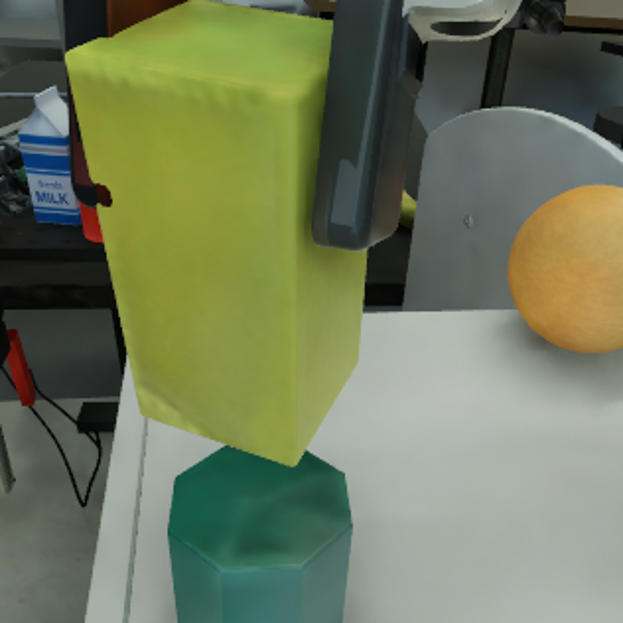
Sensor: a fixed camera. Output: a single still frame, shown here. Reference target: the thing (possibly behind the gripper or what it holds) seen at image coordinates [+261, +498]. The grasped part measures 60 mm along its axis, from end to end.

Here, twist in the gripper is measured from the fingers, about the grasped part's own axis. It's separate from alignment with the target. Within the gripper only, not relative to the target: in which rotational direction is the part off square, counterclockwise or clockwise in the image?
Clockwise
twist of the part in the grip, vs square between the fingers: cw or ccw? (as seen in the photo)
cw
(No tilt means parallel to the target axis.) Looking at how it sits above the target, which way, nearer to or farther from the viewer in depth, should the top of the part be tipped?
Away from the viewer
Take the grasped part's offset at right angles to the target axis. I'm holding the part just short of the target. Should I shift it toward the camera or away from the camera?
I should shift it away from the camera.
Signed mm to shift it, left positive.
-1.2 mm
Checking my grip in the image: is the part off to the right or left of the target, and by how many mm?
Left, 1.2 mm
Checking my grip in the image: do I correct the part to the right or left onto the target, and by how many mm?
Right, 1.2 mm
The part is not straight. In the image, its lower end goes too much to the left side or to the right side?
right
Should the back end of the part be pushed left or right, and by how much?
Right, 1.9°
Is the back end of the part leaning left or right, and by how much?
Left, 1.9°
